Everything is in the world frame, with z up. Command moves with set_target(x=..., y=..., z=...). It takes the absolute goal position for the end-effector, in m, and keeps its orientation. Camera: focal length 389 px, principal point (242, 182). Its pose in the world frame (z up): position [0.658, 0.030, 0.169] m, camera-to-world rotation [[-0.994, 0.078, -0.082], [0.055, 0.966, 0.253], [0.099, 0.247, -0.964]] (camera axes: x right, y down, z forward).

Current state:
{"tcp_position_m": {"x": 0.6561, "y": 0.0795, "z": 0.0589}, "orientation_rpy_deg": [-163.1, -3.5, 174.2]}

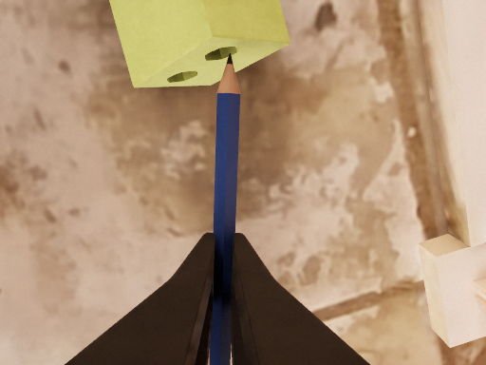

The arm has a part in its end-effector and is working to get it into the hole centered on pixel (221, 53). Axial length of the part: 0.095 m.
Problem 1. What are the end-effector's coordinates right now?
{"x": 0.6561, "y": 0.0795, "z": 0.0589}
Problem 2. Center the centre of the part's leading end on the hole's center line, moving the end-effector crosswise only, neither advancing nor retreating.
set_target(x=0.6576, y=0.0815, z=0.0520)
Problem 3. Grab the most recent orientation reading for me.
[-163.1, -3.5, 174.2]
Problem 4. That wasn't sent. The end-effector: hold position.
set_target(x=0.6561, y=0.0795, z=0.0589)
